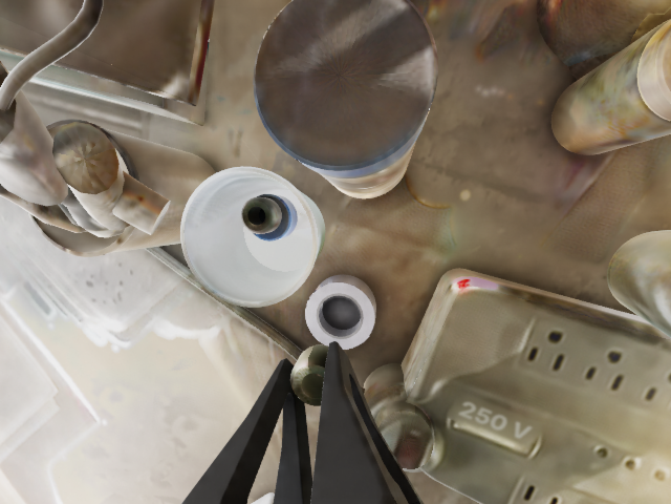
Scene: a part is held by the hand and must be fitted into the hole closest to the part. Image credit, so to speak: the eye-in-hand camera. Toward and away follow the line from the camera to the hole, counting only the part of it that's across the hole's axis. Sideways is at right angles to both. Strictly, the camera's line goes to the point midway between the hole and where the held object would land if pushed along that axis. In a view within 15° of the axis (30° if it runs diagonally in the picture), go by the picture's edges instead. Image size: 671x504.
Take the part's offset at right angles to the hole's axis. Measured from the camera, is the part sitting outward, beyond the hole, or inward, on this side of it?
Outward
